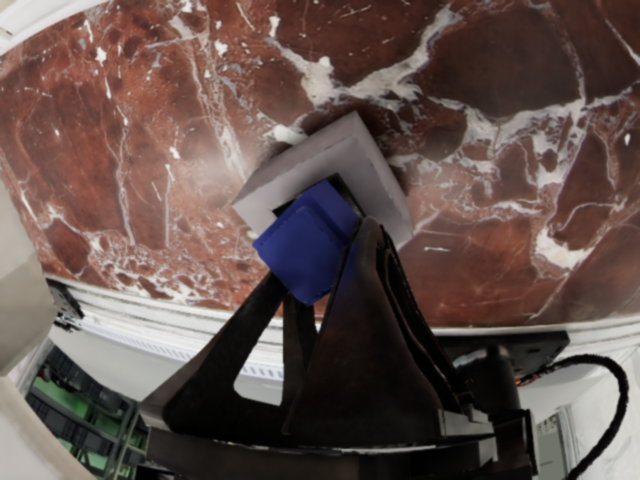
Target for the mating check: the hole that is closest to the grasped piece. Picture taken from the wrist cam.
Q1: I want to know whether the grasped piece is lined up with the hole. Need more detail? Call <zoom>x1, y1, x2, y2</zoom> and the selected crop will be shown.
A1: <zoom>240, 110, 460, 330</zoom>
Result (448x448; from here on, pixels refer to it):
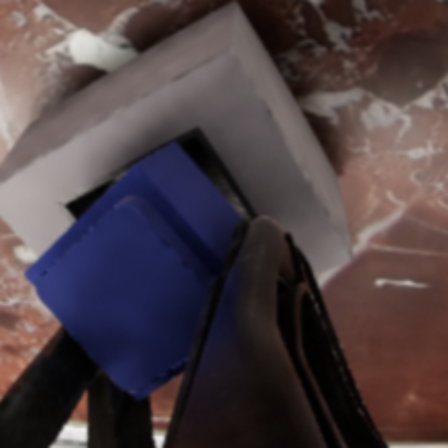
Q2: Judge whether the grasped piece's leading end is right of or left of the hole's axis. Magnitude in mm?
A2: 1.4 mm right
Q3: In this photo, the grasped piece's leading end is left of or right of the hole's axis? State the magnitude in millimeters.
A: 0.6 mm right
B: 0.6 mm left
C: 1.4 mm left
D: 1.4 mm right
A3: D
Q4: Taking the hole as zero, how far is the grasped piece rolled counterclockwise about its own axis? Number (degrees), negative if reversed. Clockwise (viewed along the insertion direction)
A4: 15
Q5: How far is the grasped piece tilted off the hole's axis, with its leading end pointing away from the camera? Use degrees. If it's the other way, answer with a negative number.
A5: 14
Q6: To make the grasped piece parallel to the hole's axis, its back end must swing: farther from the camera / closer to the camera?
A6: Farther
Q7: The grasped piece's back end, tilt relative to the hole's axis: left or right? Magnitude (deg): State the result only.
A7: 15 degrees left
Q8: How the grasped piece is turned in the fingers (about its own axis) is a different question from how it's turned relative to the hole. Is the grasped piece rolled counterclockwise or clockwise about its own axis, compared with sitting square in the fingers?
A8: Counterclockwise
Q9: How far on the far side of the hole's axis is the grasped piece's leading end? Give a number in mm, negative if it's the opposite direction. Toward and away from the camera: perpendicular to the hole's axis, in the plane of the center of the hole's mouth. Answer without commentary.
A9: -2.6
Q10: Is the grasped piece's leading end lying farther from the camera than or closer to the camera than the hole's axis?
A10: Closer
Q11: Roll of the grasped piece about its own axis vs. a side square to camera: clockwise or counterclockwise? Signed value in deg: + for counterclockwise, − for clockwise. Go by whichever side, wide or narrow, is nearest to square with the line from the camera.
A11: -8
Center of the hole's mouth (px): [170, 230]
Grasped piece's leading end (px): [173, 253]
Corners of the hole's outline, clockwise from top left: [63, 205], [195, 135], [276, 256], [150, 307]
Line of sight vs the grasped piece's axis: 29 degrees
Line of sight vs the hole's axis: 37 degrees
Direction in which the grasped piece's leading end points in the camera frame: [0.34, -0.37, 0.86]
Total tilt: 20 degrees
